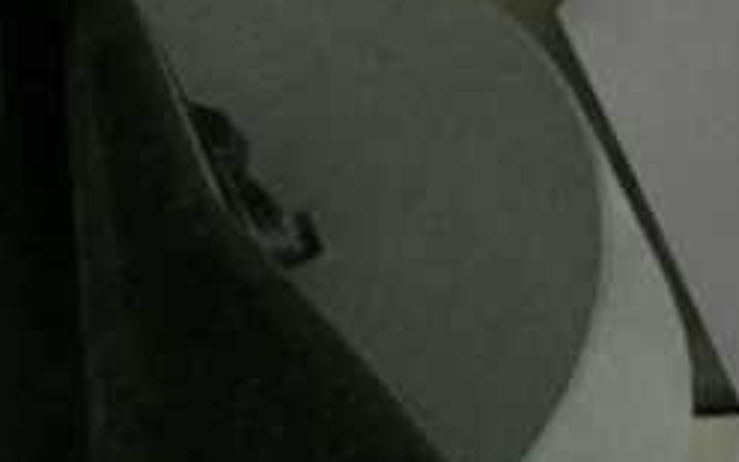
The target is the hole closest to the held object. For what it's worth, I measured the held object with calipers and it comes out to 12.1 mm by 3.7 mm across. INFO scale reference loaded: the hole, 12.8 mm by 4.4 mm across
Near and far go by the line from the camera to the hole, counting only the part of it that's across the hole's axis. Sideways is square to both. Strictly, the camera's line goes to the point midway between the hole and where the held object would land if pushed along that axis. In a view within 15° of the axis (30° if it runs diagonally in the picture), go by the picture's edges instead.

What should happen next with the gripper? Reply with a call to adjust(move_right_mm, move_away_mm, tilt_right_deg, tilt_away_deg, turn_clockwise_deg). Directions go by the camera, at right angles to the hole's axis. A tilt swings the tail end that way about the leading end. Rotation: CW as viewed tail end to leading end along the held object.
adjust(-0.3, 0.0, 0, 0, -24)
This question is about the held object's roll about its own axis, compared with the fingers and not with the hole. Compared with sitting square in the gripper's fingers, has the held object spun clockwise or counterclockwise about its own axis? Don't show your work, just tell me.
clockwise
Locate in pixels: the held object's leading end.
(231, 248)
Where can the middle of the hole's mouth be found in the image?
(240, 266)
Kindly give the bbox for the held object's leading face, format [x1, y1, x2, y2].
[158, 226, 306, 268]
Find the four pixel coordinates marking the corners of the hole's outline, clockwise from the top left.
(158, 278), (306, 206), (325, 252), (175, 325)
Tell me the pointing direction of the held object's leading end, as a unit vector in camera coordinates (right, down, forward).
[0.36, 0.48, 0.80]
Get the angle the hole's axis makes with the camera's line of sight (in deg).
31°
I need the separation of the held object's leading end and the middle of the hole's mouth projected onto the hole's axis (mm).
3 mm
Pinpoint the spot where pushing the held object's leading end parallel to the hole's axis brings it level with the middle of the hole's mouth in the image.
(243, 263)
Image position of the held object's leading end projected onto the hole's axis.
(228, 250)
